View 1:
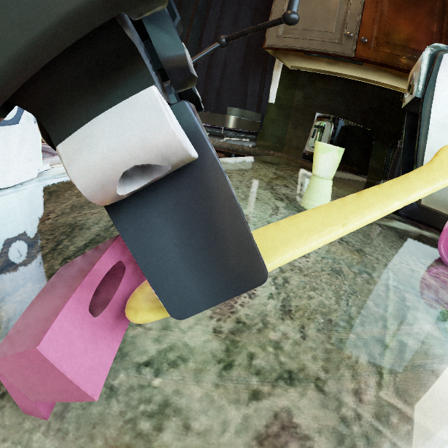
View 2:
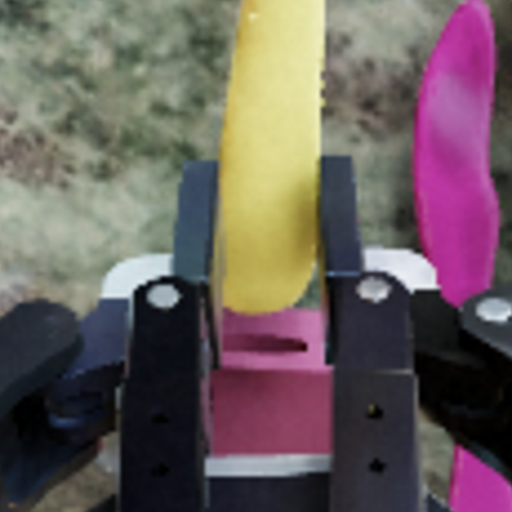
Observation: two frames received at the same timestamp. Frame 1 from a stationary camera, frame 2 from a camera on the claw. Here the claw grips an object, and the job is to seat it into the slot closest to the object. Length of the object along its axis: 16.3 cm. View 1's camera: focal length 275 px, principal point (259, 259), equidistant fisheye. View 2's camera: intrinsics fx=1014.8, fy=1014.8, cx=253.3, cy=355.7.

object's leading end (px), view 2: (258, 312)

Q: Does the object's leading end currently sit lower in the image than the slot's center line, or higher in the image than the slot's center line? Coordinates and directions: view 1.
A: lower

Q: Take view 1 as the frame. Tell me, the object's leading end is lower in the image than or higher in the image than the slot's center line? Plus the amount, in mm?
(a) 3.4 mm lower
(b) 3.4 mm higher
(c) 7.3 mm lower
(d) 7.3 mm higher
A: c
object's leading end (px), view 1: (127, 306)

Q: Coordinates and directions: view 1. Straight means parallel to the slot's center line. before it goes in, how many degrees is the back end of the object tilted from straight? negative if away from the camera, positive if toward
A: -6°

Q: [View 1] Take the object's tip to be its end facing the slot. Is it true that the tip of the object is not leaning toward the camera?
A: No

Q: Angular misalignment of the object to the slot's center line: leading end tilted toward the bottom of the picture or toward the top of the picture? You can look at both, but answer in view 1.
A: down

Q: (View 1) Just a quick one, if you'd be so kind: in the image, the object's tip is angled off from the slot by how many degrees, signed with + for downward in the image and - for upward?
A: +4°
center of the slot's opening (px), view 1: (108, 286)

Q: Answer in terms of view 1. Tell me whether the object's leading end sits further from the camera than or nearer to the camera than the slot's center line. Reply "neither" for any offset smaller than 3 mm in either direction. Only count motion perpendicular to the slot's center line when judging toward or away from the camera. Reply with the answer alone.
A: neither
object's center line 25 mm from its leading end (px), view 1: (202, 273)
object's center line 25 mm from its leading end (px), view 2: (262, 220)
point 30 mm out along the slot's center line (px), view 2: (275, 232)
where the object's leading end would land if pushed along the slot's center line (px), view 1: (121, 308)
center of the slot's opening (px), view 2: (252, 343)
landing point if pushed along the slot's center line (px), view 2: (257, 320)
